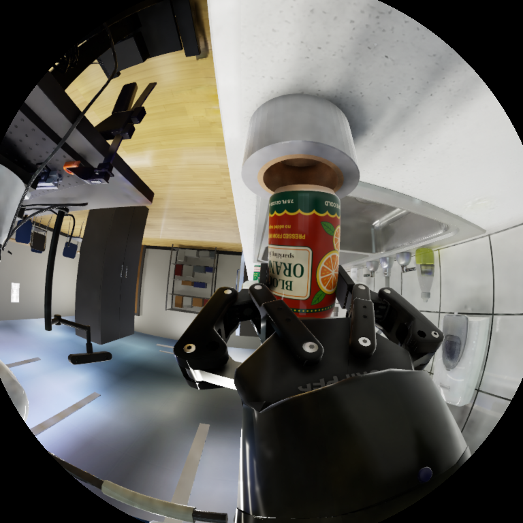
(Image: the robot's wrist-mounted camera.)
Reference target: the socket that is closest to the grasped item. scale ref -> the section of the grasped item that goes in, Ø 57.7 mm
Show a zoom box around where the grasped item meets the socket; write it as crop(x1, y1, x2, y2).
crop(130, 130, 380, 380)
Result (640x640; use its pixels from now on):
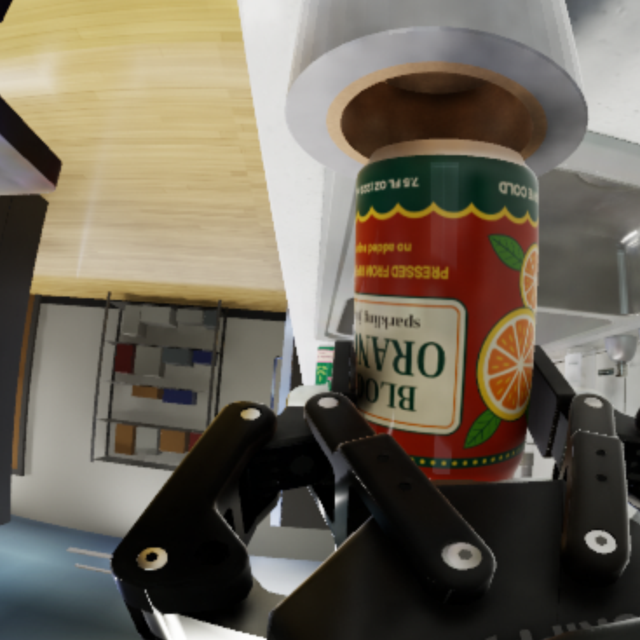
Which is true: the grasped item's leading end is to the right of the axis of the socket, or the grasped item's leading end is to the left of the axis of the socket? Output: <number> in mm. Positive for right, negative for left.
3.2
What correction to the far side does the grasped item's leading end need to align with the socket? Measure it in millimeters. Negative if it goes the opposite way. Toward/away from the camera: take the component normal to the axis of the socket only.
0.2
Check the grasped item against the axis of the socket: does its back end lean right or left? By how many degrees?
0°
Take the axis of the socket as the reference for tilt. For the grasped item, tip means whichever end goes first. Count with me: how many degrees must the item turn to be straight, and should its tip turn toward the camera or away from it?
16 degrees, away from the camera.
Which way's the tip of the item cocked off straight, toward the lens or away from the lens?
Toward
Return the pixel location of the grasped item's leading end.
(446, 157)
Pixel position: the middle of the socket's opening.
(436, 131)
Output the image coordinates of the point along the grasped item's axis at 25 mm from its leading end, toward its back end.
(446, 234)
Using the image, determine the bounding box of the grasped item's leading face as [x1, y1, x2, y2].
[370, 137, 523, 172]
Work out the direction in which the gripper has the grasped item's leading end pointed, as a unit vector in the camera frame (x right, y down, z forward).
[0.02, -0.99, -0.12]
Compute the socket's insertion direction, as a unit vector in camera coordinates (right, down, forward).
[0.07, -0.99, 0.15]
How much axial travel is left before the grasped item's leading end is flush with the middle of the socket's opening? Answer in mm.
10.0 mm
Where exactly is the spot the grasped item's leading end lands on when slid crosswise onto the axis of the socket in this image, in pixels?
(437, 157)
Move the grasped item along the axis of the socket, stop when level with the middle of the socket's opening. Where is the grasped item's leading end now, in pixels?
(446, 131)
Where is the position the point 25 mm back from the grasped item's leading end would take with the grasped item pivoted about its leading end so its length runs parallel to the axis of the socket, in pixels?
(447, 229)
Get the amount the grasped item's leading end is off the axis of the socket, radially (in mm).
3.2
